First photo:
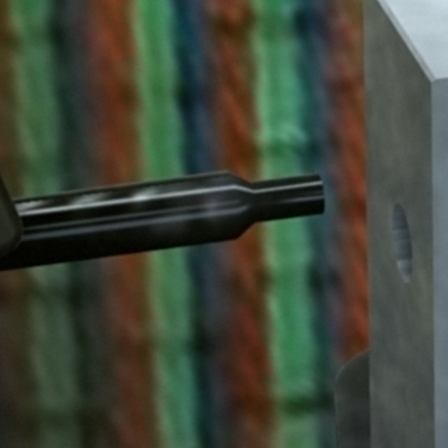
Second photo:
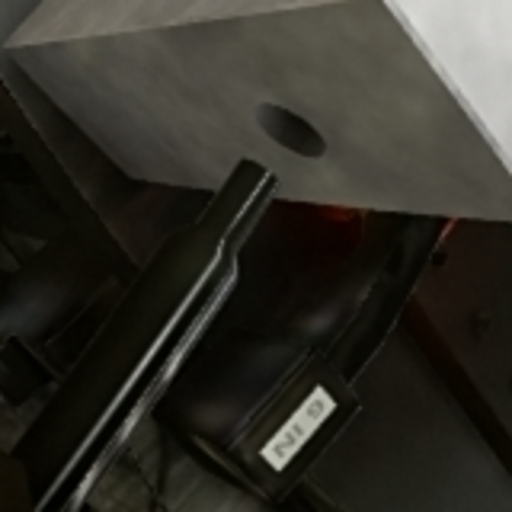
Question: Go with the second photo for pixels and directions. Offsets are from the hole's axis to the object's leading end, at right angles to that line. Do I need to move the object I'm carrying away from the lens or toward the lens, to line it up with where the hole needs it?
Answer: I need to move it away from the lens.
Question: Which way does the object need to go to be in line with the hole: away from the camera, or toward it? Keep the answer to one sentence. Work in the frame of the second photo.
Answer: It needs to go away from the camera.
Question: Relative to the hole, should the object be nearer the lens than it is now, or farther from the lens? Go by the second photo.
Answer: Farther
